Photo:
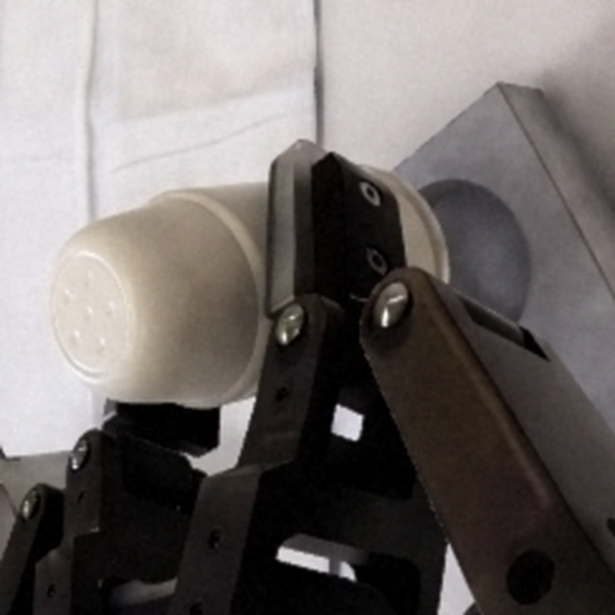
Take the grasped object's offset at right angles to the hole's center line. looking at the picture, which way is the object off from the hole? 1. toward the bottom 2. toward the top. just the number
2

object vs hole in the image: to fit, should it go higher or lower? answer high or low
low

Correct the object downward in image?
Yes

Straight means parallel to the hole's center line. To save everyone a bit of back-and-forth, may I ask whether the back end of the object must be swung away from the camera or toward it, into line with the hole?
Away

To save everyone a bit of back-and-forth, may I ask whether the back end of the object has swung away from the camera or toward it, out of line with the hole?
Toward

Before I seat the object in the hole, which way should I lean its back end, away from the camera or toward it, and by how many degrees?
Away from the camera, by 7.9 degrees.

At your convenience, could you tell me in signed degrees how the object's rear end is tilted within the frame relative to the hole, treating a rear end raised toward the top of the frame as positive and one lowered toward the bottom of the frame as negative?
-3.6°

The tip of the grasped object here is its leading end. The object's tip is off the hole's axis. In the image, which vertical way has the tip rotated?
Up

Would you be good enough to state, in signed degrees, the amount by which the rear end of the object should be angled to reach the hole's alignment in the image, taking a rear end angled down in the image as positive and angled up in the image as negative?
-3.6°

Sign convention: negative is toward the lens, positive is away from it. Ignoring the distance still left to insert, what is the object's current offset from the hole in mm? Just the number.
-5

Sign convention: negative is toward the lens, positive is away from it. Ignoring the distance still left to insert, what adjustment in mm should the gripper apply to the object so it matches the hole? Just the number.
5

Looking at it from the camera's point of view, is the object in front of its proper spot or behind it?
front
